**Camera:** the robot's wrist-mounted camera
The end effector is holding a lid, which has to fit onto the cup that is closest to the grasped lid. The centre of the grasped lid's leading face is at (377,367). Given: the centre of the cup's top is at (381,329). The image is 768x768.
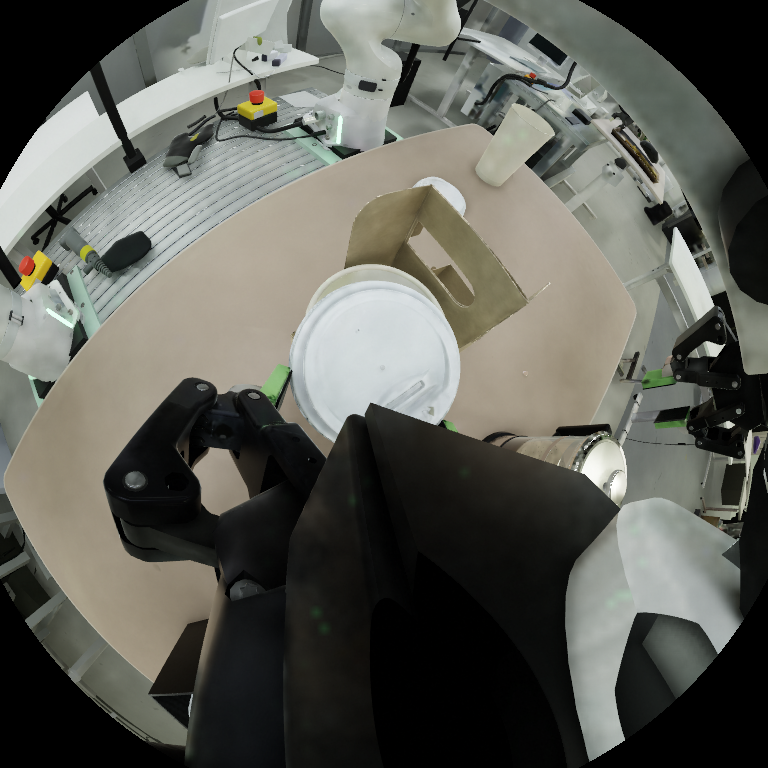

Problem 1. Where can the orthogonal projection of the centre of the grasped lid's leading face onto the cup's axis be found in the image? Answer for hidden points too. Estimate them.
(385,323)
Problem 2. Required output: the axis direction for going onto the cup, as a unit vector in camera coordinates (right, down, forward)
[-0.24, 0.15, 0.96]
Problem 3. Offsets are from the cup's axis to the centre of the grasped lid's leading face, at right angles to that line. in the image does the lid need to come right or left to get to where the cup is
right
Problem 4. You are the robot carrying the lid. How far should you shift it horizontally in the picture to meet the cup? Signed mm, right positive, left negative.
+4.4 mm
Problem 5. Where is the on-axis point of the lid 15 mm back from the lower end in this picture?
(384,367)
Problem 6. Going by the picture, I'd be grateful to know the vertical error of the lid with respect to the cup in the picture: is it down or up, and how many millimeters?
Down, 24.6 mm
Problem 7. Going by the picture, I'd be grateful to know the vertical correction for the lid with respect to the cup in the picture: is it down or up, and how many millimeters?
Up, 24.6 mm
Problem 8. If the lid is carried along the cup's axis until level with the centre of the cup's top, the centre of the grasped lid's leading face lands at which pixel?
(373,370)
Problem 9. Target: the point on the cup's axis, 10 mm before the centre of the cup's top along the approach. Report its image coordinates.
(385,323)
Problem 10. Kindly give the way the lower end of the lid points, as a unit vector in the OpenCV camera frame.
[-0.23, -0.06, 0.97]
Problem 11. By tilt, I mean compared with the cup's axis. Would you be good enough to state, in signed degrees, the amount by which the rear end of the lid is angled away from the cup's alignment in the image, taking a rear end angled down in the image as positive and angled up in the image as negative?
+12°
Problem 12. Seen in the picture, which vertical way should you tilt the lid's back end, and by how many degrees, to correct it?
Up, 12°
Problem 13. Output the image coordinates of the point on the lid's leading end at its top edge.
(382,281)
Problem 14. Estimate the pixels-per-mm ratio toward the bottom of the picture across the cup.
1.6
